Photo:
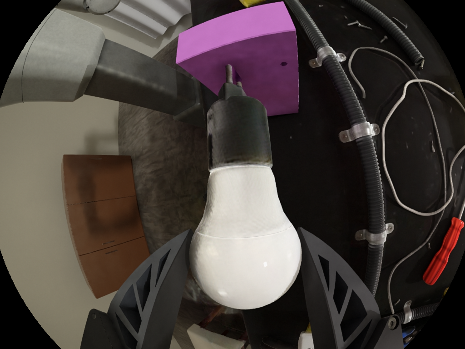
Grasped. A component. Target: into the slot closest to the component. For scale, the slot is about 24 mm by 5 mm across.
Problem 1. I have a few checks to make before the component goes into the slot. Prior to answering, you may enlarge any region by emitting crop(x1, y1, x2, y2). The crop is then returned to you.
crop(130, 20, 330, 220)
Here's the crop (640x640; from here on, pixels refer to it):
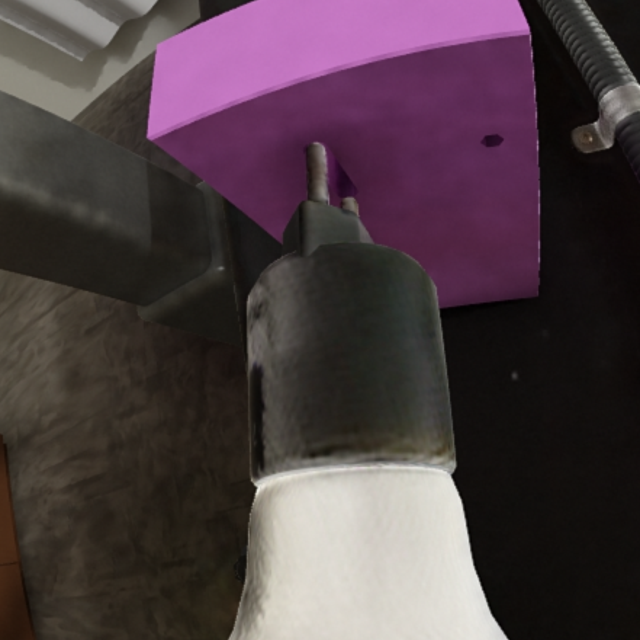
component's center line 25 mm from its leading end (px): (341, 277)
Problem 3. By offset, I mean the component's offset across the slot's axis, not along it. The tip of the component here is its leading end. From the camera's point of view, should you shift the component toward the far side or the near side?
The far side
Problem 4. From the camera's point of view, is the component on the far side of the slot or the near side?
The near side
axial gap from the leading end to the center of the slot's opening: 2.7 mm
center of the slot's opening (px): (332, 172)
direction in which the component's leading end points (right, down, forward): [-0.06, -0.99, 0.13]
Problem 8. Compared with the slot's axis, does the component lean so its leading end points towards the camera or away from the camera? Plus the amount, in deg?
8° away
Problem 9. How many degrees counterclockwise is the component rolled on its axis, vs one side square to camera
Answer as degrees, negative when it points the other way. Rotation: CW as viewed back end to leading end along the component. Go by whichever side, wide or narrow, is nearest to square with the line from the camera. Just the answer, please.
18
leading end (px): (332, 175)
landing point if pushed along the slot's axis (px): (331, 165)
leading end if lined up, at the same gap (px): (333, 182)
